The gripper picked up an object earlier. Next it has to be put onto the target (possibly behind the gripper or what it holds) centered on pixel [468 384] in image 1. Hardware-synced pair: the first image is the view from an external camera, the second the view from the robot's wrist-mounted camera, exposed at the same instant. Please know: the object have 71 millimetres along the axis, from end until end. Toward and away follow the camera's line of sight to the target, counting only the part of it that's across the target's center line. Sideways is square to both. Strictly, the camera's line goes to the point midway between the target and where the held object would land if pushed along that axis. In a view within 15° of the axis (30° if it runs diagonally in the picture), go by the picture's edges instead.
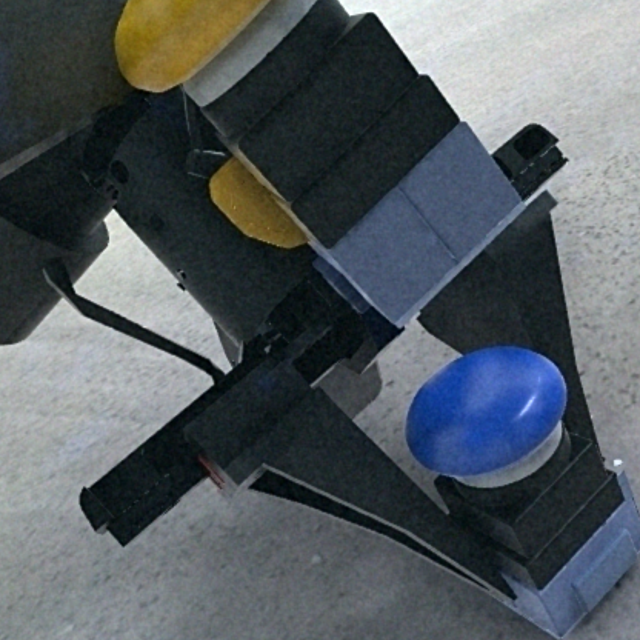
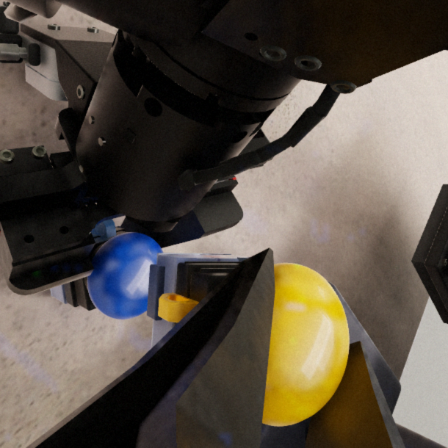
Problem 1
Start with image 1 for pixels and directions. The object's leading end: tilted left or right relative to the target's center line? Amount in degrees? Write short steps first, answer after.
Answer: Leading end at (421, 253)
50 mm back along its center line: (256, 55)
If it were straight, that would be at (306, 19)
The difference has a component of 61.1 px left
At about 5.68 px/mm, that's 61.1 / 5.68 = 10.8 mm
Its back end leans asin(10.8 / 50) = 12° that way, so its leading end points right
Final answer: Right, 12°
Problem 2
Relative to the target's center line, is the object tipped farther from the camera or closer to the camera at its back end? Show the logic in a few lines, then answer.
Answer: If it were straight, the object would be seen about 64° from end-on
It's seen about 67° from end-on
Its back end leans 67 - 64 = 3° farther from the camera, so its leading end points closer to the camera
Final answer: Farther
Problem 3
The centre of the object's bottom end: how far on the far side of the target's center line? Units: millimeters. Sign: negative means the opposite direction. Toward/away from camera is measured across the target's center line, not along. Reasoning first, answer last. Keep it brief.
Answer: Image 1: leading end at (421, 253), target at (468, 384)
Image 2: leading end at (189, 302), target at (137, 279)
Let g be the gap along the axis, d the offset away from image 1's camera, and s the offset to the right in image 1
s ≈ 3.8 mm
In image 1 it looks 28.9 mm out along the axis: 0.82 g + 0.58 d - 0.01 s = 28.9
In image 2 it looks 1.0 mm across the axis (down is positive): -0.99 d - 0.14 s = 1.0
Solving: g = 36.4 mm, d = -1.5 mm
Final answer: -1.5
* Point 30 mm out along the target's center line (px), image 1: (416, 283)
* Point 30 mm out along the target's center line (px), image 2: (174, 293)
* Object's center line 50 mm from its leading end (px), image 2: (260, 329)
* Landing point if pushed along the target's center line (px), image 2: (143, 283)
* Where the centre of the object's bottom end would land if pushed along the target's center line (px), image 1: (484, 380)
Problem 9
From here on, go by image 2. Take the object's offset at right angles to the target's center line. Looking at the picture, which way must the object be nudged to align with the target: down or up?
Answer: Up
